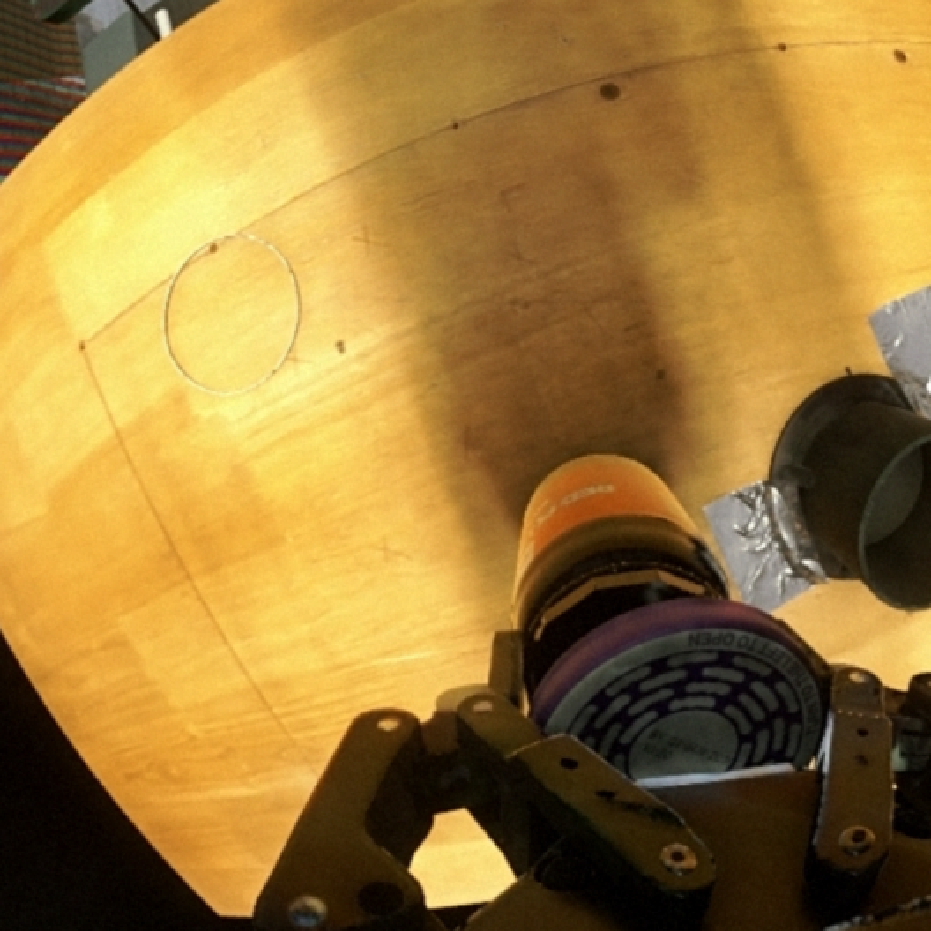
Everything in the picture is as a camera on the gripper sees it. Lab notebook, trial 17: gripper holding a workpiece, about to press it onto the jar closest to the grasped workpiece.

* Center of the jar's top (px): x=637, y=684
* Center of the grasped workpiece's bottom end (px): x=676, y=732
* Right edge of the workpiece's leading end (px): x=814, y=686
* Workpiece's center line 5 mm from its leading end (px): x=681, y=747
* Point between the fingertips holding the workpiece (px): x=636, y=645
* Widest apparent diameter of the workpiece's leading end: 300 px
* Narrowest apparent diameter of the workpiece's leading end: 225 px
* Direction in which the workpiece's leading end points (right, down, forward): [-0.01, -0.37, 0.93]
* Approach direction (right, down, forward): [0.04, -0.38, 0.92]
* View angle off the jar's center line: 35°

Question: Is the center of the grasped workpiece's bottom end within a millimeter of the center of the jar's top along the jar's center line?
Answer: No
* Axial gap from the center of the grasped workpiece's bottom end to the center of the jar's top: 26.9 mm
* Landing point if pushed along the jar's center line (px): x=658, y=667
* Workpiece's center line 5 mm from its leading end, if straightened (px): x=679, y=747

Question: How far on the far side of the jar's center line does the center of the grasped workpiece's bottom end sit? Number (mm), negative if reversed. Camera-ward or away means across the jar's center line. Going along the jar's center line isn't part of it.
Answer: -3.6

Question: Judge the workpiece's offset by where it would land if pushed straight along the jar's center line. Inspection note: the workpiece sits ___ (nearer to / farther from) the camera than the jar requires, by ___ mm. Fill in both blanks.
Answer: Nearer to, 3.6 mm

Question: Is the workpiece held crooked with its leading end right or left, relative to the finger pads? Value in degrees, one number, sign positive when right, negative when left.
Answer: 0

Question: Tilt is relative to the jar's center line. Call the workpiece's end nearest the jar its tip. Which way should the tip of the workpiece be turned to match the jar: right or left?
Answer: Right

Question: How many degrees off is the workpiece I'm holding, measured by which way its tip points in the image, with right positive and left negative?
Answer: -3°
